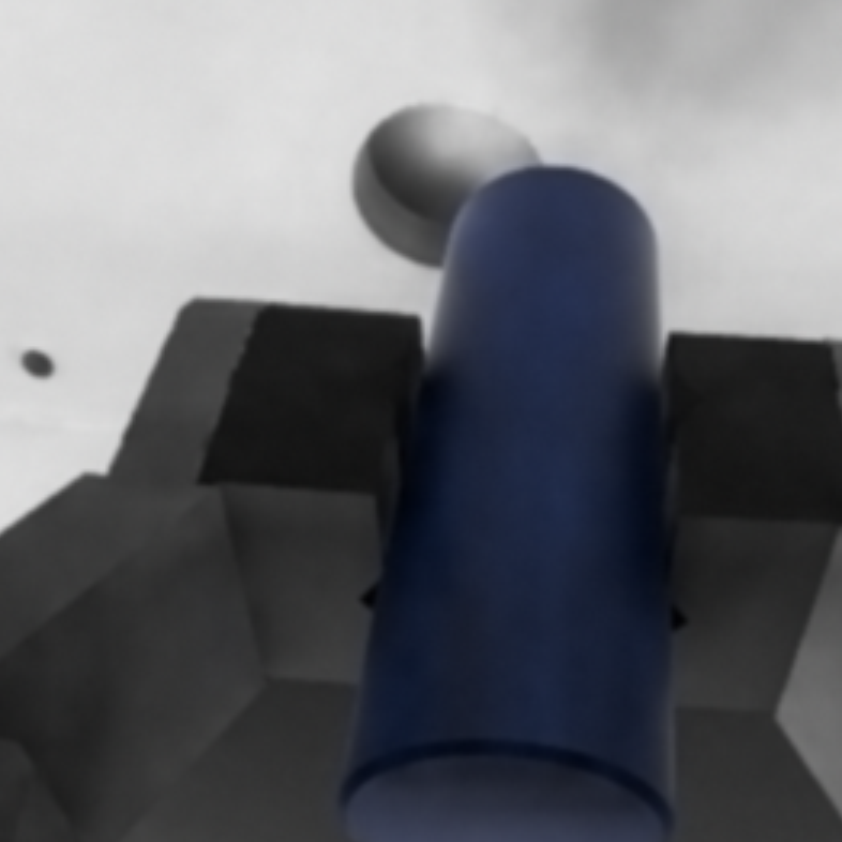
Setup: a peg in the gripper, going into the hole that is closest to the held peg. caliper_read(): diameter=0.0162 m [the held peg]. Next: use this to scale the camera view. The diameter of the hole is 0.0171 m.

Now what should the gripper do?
Move the peg 9 mm left and 4 mm to the far side. Then push it straight in.
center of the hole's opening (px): (449, 189)
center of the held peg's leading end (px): (553, 252)
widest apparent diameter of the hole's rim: 195 px
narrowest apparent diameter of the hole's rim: 165 px
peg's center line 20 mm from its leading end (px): (538, 428)
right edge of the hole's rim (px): (546, 203)
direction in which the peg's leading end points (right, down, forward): [0.05, -0.62, 0.78]
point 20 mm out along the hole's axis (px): (420, 330)
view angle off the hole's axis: 32°
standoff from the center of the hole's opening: 13 mm
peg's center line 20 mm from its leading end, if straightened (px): (541, 429)
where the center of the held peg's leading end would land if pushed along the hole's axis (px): (559, 169)
